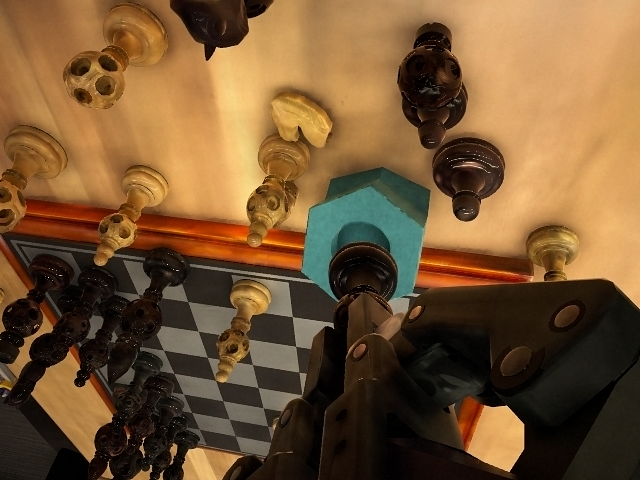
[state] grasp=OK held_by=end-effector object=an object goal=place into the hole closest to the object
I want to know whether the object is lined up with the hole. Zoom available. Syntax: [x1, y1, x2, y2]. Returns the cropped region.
[290, 180, 470, 360]
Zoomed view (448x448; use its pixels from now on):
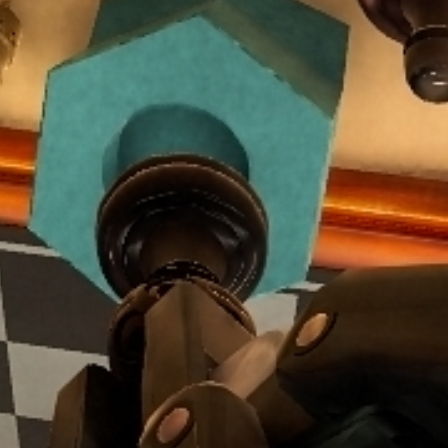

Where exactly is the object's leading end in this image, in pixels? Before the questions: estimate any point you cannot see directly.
[181, 230]

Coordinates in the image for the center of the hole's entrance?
[174, 176]

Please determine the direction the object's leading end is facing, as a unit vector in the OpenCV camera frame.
[0.07, -0.34, 0.94]

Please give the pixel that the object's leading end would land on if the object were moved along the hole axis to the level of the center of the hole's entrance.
[220, 170]

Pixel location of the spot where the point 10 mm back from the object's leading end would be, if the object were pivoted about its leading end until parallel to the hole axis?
[171, 246]

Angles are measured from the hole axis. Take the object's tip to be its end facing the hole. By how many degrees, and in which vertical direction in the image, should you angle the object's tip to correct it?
8° down

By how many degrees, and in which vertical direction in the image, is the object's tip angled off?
8° up

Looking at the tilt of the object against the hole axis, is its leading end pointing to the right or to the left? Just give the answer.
left

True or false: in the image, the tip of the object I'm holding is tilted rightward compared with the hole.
False

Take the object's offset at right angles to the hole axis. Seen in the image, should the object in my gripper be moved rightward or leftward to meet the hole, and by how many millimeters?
Leftward, 9.0 mm

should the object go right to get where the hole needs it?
no

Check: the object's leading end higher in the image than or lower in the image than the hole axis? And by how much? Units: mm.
higher, 1.6 mm
